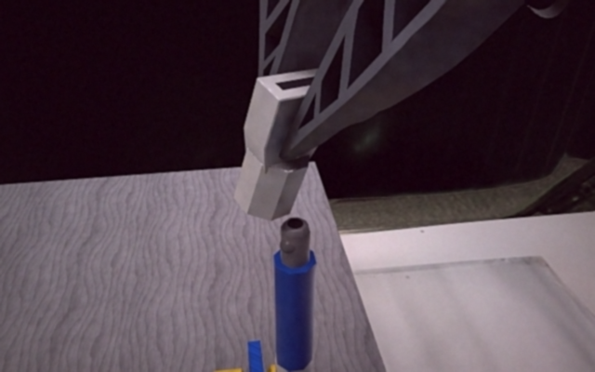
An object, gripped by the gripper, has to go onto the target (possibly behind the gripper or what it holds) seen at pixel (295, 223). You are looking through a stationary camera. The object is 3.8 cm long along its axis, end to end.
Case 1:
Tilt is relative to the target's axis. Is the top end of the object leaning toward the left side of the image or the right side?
Right side

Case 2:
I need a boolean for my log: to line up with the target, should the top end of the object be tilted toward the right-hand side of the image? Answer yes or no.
no

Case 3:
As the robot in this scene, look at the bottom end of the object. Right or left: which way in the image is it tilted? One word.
left

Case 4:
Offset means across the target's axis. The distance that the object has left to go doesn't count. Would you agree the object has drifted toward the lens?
No

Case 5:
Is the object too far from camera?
Yes

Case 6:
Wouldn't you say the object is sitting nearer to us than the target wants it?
No

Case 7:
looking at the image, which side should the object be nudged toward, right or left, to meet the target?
right

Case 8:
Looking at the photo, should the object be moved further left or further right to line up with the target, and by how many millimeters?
Further right, 9 mm

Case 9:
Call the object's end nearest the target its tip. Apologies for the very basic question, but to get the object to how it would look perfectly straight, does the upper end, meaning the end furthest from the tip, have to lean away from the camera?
Yes

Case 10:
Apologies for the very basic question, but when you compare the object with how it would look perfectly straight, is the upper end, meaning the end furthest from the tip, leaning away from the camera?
No

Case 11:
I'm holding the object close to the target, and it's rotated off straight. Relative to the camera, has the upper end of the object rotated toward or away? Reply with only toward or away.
toward
